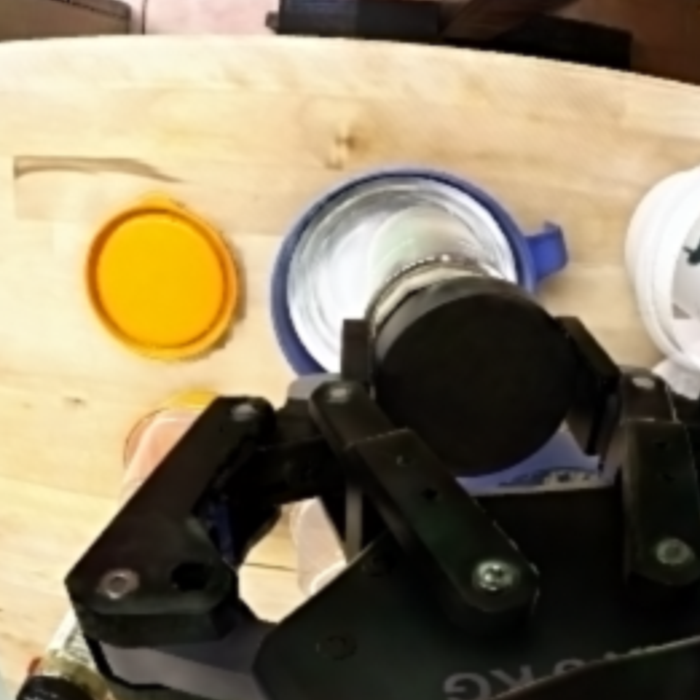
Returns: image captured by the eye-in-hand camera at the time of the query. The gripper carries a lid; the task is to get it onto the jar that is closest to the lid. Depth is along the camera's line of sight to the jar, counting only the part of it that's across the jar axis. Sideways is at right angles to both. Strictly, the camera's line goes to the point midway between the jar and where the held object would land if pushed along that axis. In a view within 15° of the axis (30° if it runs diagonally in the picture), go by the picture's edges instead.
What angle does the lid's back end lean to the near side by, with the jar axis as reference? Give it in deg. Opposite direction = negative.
-2
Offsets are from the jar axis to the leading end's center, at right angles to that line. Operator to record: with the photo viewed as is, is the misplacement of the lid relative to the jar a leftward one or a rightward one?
Rightward
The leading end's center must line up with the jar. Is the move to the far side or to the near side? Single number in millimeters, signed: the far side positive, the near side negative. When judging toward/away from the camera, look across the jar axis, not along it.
0.5
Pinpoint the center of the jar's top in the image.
[448, 350]
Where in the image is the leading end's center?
[469, 369]
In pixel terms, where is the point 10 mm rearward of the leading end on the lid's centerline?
[476, 387]
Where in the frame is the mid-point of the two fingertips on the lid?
[458, 347]
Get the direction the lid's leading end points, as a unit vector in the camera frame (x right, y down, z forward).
[0.04, -0.30, 0.95]
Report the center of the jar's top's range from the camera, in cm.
17.7 cm
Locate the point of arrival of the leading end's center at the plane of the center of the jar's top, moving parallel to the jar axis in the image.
[460, 344]
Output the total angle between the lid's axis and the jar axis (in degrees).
3°
